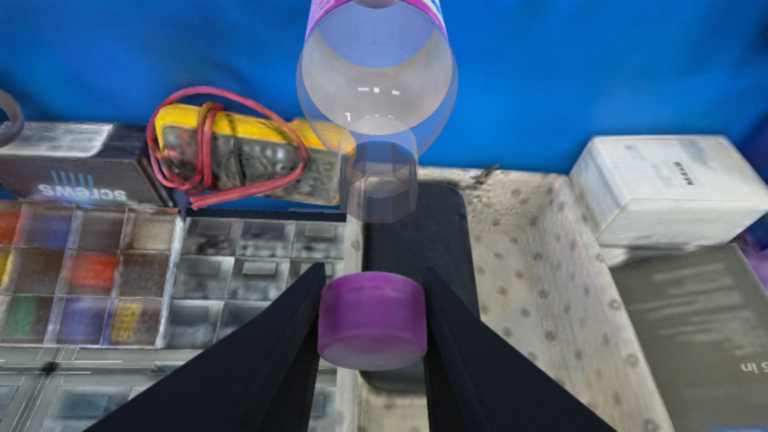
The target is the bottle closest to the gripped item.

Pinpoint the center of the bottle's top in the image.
[378, 200]
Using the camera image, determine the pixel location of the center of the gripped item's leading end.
[372, 296]
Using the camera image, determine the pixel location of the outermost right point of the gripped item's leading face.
[424, 296]
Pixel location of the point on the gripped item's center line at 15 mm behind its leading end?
[372, 348]
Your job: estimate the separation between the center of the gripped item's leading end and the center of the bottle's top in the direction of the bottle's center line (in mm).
24.5 mm
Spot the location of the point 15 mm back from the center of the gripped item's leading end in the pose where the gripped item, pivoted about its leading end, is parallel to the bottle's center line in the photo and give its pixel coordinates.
[372, 348]
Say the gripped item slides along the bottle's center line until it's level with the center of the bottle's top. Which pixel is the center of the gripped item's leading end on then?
[372, 228]
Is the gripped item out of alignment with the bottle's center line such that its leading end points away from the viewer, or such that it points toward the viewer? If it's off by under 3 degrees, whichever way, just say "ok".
ok
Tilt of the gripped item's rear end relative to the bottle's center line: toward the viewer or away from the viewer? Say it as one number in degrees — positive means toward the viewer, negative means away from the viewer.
1
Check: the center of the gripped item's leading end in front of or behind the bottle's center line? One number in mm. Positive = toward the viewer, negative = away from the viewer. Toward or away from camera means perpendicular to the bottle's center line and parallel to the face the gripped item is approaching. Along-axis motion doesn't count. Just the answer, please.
-14.4
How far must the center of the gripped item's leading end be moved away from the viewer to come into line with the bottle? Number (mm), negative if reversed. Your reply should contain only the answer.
-14.4
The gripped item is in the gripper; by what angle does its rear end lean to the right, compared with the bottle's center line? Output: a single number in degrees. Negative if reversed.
0
